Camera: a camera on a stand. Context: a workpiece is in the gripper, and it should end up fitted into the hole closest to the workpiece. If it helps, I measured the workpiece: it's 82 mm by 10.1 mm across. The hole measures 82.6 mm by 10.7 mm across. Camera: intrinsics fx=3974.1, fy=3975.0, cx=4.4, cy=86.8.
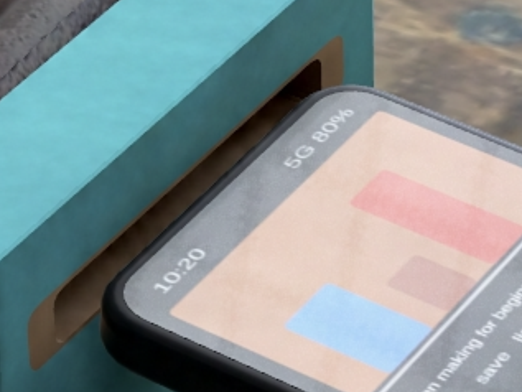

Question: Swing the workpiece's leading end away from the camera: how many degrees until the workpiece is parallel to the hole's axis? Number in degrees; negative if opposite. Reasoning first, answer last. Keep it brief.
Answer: If it were straight, the workpiece would be seen about 63° from end-on
It's seen about 67° from end-on
Its rear end leans 67 - 63 = 4° away from the camera, so its leading end points towards the camera
Answer: 4
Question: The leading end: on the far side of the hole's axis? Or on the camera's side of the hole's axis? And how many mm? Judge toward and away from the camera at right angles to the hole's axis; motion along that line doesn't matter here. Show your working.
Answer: Leading end at x=207, y=203, hole at x=193, y=195
Gap along the axis ≈ 3.4 mm
Pushed straight in, it lands at x=191, y=197
Its miss has a component of 1.2 px towards the camera
Scale that way ≈ 2.72 px/mm
Offset = 1.2 / 2.72 = 0.4 mm
Answer: 0.4 mm to the camera's side
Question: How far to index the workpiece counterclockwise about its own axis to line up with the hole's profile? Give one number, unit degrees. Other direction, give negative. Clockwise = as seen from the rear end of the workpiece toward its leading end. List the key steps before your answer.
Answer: Across its leading end, its midline runs from x=206, y=225 to x=209, y=181
Matched to the hole, that would run from x=206, y=225 to x=208, y=181
So it's rolled about 1° clockwise
Answer: 1
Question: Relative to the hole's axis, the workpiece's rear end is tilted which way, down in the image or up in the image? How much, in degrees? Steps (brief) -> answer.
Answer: Leading end at x=207, y=203
50 mm back along its center line: x=464, y=313
If it were straight, that would be at x=462, y=295
The difference has a component of 15.7 px down in the image
At about 6.08 px/mm, that's 15.7 / 6.08 = 2.6 mm
Its rear end leans asin(2.6 / 50) = 3° that way, so its leading end points up in the image
Answer: 3 degrees down
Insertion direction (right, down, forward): [-0.81, -0.29, 0.51]
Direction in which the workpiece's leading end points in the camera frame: [-0.82, -0.35, 0.45]
